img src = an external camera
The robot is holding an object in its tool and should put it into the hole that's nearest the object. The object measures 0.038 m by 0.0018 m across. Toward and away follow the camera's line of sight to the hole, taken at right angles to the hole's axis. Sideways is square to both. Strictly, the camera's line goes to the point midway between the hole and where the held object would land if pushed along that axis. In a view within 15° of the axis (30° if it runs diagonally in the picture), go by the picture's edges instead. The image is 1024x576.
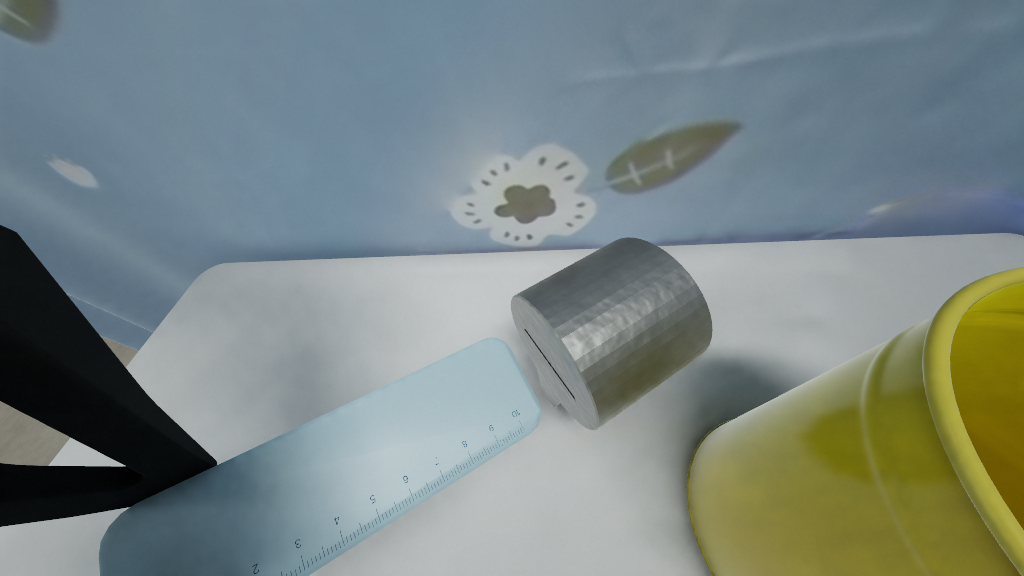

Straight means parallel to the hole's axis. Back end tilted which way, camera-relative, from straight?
Toward the camera.
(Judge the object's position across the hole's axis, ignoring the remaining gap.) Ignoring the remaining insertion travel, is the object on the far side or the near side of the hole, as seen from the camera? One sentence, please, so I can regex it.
It is on the near side.
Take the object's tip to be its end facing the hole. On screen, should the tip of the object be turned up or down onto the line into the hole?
up
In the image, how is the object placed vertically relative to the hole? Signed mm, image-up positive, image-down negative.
+1 mm
